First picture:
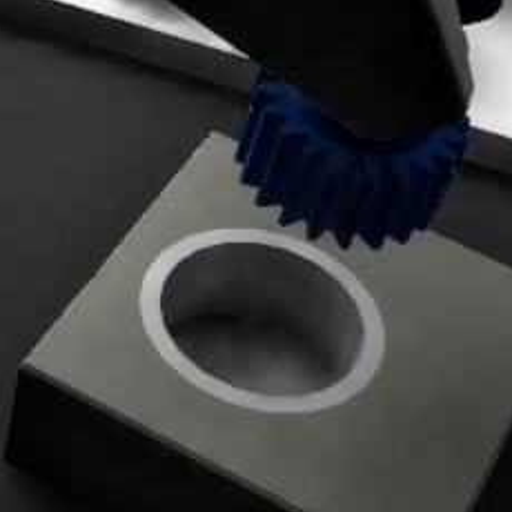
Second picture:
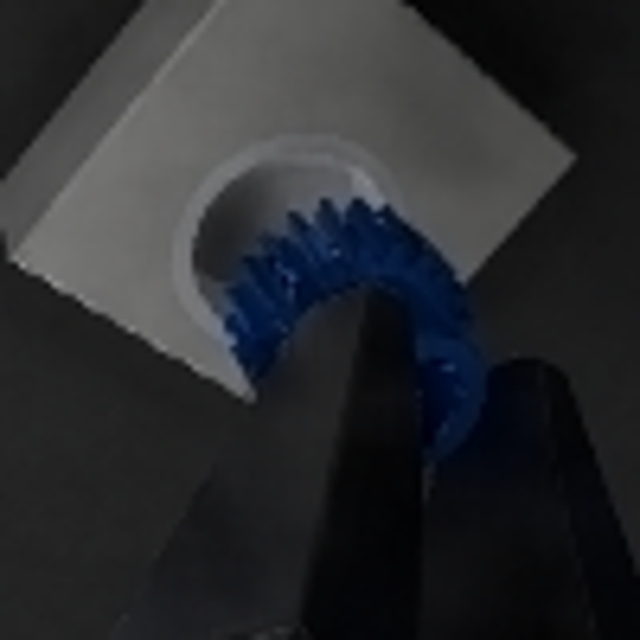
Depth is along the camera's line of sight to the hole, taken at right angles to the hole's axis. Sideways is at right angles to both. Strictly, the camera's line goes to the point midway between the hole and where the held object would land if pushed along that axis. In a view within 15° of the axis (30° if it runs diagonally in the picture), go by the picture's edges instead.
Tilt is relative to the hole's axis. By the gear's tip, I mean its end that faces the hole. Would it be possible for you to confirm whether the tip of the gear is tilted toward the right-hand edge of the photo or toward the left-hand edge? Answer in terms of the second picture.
It is tilted toward the left-hand edge.
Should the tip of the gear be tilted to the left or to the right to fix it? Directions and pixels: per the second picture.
The tip should be tilted to the right.
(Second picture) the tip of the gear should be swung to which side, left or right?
right
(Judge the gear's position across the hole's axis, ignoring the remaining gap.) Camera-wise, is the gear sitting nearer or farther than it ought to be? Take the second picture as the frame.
nearer
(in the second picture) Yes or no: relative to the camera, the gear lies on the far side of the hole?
No
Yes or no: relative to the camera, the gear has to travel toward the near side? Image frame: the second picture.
No
